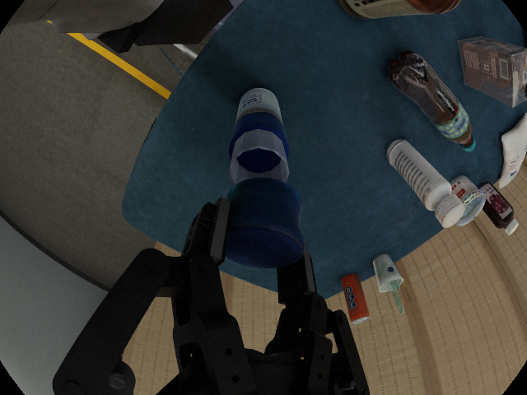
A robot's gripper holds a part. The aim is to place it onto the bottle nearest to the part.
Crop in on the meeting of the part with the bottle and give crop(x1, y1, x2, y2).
crop(160, 90, 350, 280)
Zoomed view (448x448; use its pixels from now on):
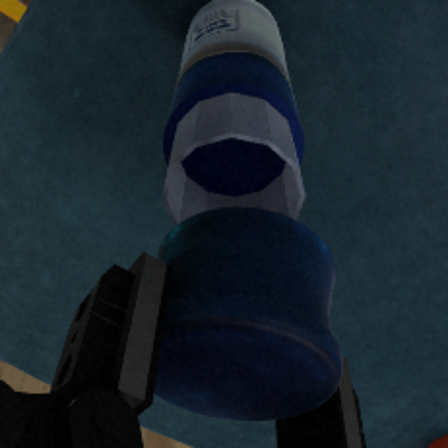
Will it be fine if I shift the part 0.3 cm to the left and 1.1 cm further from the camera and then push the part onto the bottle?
Not yet. That move goes the wrong way. Swing the part's back end 6° to the right and 8° nearer to the camera, pivoting on its leading end. Shift the part 0.3 cm to the left and 1.1 cm nearer to the camera. Then push it straight on.
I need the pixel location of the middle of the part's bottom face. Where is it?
x=245, y=272
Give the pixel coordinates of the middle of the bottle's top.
x=233, y=197
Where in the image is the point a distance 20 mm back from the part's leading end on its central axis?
x=238, y=335
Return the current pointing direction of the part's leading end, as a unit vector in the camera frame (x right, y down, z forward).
[0.08, -0.73, 0.67]
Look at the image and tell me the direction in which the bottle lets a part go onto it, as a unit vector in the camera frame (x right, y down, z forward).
[-0.02, -0.64, 0.77]
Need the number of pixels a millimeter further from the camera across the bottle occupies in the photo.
3.0
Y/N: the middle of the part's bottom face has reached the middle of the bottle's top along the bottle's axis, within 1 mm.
no
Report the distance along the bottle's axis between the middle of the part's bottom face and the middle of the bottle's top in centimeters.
1.8 cm
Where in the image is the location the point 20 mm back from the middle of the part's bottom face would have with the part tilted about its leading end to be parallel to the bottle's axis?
x=247, y=329
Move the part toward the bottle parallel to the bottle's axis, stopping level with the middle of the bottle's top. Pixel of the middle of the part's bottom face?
x=244, y=230
